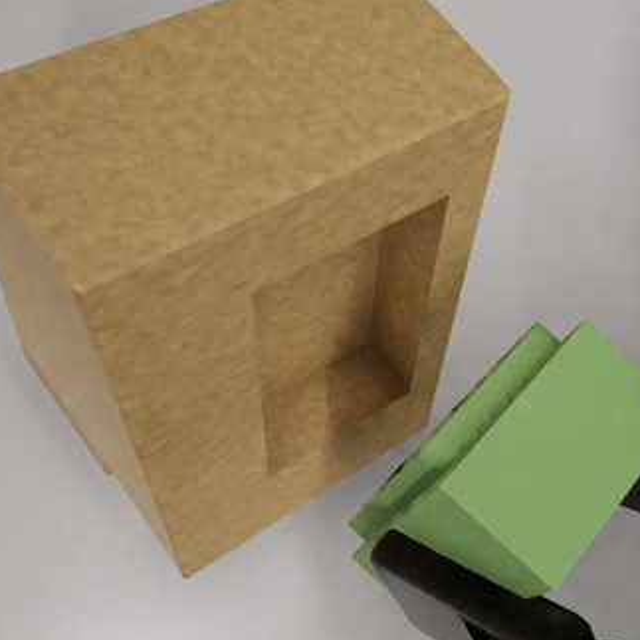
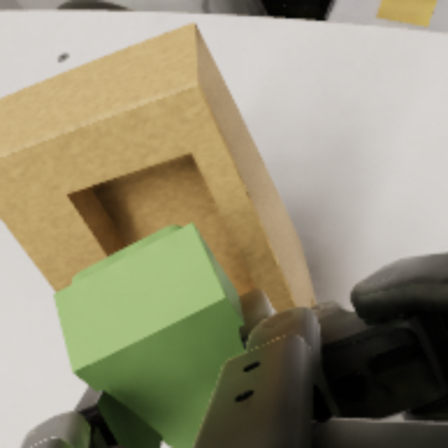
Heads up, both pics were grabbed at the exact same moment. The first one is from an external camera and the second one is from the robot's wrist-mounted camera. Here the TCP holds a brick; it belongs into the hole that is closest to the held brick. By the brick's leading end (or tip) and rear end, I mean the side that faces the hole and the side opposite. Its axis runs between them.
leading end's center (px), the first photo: x=431, y=434
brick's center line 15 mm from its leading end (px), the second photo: x=193, y=363
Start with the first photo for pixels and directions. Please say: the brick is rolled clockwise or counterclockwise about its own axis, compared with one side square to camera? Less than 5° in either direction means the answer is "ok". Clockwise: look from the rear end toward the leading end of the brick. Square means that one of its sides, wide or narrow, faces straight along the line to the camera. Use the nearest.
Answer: clockwise
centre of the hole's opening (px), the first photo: x=347, y=353
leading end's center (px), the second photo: x=173, y=312
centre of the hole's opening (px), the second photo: x=178, y=264
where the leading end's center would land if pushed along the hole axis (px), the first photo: x=353, y=336
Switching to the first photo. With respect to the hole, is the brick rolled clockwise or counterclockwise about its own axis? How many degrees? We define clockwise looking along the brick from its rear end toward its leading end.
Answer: 1° counterclockwise
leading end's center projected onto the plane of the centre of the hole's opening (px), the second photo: x=174, y=250
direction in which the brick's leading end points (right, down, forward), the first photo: [-0.73, -0.68, -0.06]
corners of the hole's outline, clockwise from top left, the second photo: x=66, y=194, x=191, y=152, x=273, y=322, x=169, y=349
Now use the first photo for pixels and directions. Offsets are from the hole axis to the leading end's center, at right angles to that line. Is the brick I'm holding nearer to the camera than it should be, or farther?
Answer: It's nearer than it should be.
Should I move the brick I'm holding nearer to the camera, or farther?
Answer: I should move it farther.
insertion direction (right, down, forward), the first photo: [-0.63, -0.73, 0.25]
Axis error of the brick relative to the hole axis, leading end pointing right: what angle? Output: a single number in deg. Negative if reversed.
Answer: -9
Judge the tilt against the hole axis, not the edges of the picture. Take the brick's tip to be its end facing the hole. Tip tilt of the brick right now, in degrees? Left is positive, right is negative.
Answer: +9°
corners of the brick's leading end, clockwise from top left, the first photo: x=543, y=314, x=419, y=449, x=344, y=527, x=438, y=424
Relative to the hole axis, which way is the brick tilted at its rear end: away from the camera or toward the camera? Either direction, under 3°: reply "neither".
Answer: away
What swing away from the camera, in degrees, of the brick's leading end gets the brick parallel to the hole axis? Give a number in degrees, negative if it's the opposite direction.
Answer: 16
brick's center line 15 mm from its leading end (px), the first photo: x=500, y=497
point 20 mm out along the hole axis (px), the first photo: x=418, y=443
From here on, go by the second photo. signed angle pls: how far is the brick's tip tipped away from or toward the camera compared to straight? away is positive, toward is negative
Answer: -6°
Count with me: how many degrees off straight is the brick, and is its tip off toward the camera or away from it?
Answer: 6 degrees, toward the camera.
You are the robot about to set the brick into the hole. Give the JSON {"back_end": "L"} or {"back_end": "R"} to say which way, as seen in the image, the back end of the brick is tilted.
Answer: {"back_end": "R"}
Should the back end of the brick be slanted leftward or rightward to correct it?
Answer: It should be slanted leftward.
